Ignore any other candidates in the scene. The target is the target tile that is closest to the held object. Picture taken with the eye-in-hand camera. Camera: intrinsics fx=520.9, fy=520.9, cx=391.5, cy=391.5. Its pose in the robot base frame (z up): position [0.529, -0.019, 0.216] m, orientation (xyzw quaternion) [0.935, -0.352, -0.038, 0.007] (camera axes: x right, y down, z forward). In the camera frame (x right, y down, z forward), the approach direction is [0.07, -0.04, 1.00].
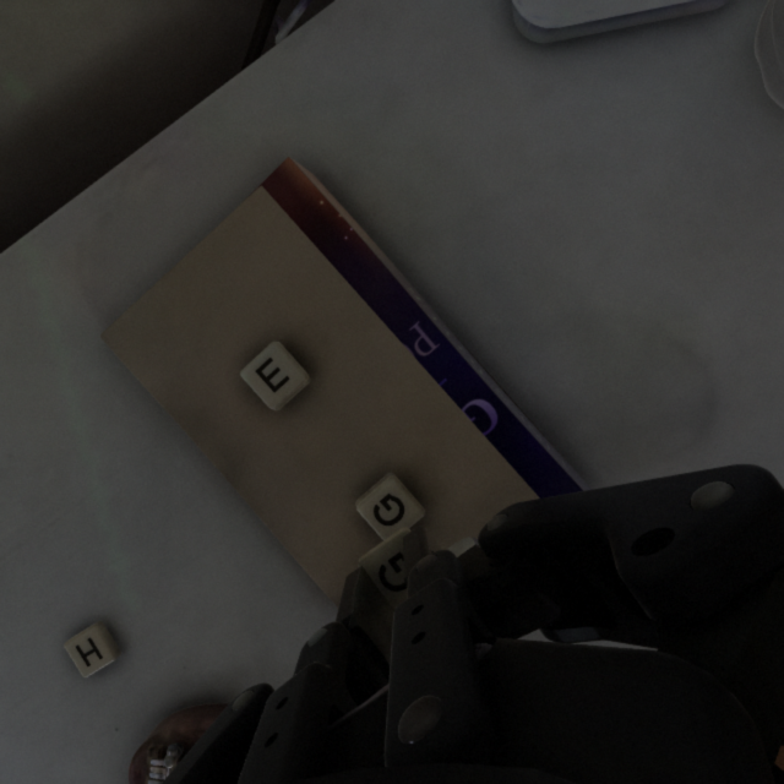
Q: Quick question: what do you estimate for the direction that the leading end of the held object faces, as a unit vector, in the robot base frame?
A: [-0.06, 0.04, -1.00]
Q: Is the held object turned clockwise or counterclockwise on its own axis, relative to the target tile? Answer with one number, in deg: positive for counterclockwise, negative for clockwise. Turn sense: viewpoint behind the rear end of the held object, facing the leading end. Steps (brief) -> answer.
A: Across its leading end, its midline runs from (374,584) to (424,548)
Matched to the target tile, that would run from (376,586) to (422,546)
So it's rolled about 6° clockwise
So: -6
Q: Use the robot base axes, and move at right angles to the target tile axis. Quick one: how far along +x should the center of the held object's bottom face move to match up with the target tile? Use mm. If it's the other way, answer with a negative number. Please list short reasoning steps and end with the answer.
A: Move right ≈ -6.7 mm, along [0.61, -0.79, 0.00]
Move to the far side ≈ -7.3 mm, along [-0.79, -0.61, 0.00]
x: -6.7 × 0.61 + -7.3 × -0.79 = 1.7 mm
So: 1.7
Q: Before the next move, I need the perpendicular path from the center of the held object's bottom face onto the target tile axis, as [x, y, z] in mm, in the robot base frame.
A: [1.7, 9.8, 0.0]
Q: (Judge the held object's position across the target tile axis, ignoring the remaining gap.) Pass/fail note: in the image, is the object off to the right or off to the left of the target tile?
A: Off to the right
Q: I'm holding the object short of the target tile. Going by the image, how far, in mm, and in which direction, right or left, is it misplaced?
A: 6.7 mm, right
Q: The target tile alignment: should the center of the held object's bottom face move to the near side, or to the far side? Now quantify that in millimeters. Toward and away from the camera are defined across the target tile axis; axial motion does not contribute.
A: near side, 7.3 mm
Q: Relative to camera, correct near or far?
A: Near
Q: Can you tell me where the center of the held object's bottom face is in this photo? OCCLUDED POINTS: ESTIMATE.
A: (399,566)
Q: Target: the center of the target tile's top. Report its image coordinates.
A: (390,511)
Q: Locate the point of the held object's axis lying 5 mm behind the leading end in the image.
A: (399,572)
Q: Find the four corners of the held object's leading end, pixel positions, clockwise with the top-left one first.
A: (356,559), (406,524), (442,573), (392,608)
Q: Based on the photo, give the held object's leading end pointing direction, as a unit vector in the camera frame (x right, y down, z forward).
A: [0.00, -0.03, 1.00]
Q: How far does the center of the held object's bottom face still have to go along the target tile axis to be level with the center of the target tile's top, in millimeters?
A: 32.8 mm
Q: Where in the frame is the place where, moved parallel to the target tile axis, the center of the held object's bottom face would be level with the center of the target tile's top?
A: (404,534)
